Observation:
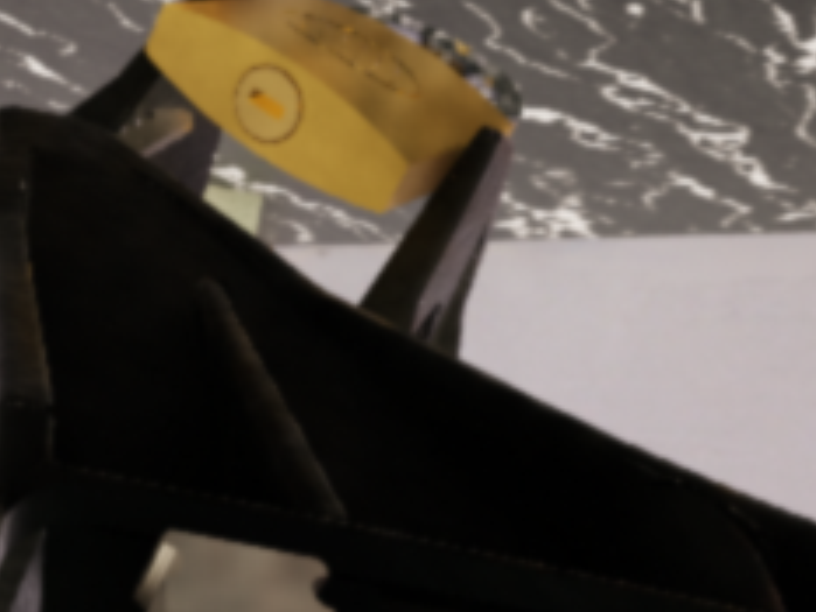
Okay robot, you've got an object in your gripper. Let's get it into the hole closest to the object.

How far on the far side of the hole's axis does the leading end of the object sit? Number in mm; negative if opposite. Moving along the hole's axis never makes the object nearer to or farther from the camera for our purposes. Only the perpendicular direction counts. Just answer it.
-1.4
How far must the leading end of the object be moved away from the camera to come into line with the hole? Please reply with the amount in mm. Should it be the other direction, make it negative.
+1.4
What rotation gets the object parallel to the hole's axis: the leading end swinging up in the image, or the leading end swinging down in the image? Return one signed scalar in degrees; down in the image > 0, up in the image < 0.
+10
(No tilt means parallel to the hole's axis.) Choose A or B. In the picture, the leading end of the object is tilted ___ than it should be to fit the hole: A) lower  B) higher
B
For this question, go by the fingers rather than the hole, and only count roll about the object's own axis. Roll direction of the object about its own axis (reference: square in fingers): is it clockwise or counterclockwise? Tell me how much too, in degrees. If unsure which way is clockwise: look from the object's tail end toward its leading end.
Unclear from this view: somewhere between 9 deg clockwise and 19 deg counterclockwise. A closer look or another angle would help.
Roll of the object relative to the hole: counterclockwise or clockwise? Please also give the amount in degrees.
Hard to tell from this view: somewhere between 16 deg clockwise and 12 deg counterclockwise. I'd look again from closer, or from another side.
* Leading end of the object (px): (186, 116)
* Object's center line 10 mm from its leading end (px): (147, 138)
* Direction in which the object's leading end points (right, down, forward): [0.56, -0.31, 0.77]
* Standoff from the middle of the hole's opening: 22.2 mm
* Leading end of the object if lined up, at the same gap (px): (179, 123)
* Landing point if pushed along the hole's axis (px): (273, 97)
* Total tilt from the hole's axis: 10 deg
